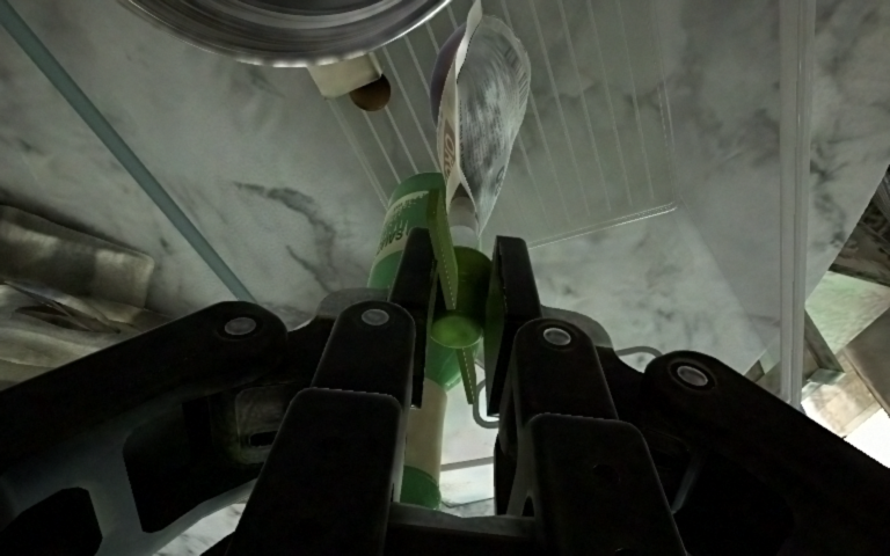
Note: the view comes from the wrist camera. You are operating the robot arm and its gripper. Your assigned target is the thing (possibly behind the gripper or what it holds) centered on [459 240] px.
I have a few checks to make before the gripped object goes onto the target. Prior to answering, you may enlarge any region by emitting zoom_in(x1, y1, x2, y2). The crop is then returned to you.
zoom_in(330, 130, 550, 350)
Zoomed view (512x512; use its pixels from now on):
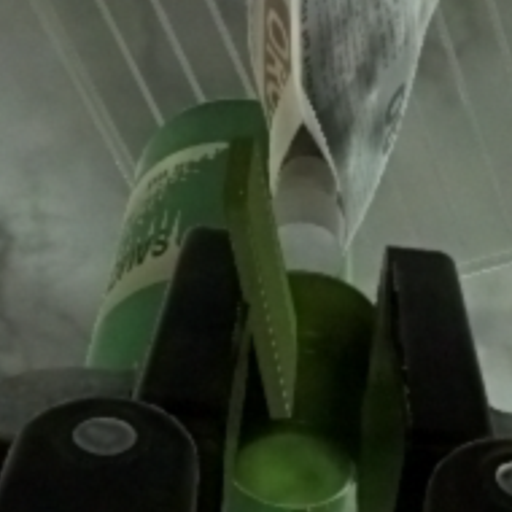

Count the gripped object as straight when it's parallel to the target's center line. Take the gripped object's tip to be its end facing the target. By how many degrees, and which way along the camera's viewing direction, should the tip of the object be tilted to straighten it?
5° away from the camera

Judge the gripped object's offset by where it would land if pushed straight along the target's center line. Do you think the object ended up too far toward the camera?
Yes

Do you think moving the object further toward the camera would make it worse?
Yes

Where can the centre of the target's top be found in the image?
[300, 257]

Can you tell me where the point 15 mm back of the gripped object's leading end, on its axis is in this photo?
[293, 427]

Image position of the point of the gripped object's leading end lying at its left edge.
[220, 314]

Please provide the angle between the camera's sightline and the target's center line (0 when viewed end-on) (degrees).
36

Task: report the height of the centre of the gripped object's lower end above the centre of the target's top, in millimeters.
14.6

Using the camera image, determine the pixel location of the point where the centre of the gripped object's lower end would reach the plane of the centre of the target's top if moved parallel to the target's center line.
[305, 240]

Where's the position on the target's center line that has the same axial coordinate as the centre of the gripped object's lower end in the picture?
[295, 337]
